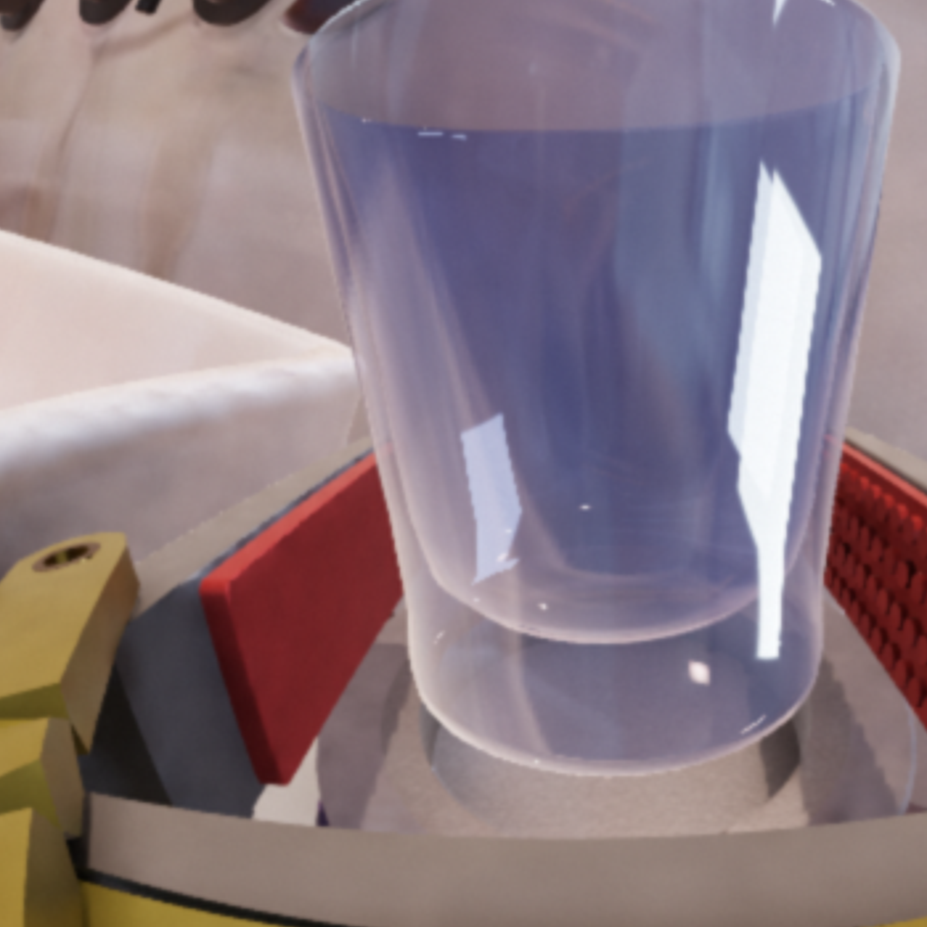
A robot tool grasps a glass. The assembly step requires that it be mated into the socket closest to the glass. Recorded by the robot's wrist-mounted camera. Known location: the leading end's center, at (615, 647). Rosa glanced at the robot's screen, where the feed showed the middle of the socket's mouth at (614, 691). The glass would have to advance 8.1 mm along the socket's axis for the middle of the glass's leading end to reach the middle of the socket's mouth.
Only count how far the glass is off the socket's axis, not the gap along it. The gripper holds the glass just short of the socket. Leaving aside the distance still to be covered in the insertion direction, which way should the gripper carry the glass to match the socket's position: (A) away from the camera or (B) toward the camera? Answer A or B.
B
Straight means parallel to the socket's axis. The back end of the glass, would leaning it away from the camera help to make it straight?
No
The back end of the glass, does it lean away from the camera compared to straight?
Yes
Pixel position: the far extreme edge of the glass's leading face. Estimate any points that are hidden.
(612, 565)
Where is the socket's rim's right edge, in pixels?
(806, 683)
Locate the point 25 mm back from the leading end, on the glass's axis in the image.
(610, 495)
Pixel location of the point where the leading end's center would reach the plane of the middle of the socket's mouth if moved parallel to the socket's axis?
(616, 686)
